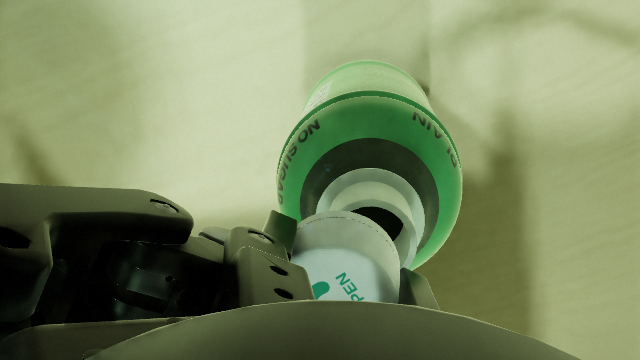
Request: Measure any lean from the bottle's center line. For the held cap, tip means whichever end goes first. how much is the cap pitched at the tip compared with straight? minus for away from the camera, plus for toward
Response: +4.5°
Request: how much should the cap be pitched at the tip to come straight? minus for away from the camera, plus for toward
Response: -4.5°
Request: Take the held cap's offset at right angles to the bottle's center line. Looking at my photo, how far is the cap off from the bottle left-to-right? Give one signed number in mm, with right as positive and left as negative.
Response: -8 mm
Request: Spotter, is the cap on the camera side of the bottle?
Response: No
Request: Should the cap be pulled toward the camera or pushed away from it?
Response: pulled
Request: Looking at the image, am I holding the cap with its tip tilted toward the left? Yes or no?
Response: No
